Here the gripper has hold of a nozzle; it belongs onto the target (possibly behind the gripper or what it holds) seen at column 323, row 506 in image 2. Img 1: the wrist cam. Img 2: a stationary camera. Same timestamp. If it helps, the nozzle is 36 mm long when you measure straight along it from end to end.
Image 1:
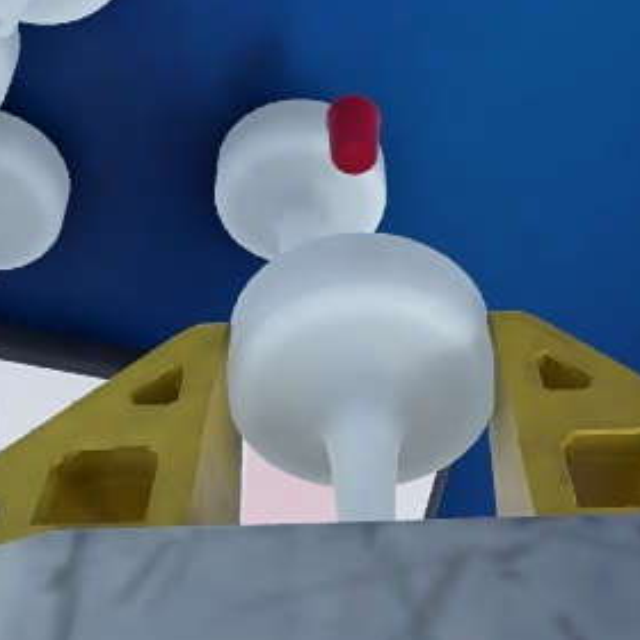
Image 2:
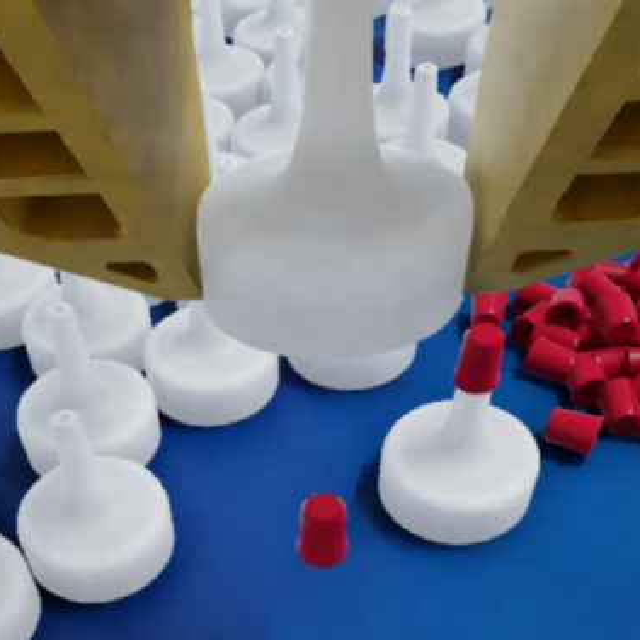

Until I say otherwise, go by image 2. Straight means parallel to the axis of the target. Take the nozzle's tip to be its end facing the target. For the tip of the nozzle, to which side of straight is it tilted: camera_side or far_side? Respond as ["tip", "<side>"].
["tip", "camera_side"]
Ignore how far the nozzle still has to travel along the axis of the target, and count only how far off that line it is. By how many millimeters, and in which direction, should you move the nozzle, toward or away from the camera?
1.5 mm toward the camera
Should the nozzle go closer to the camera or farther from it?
Closer
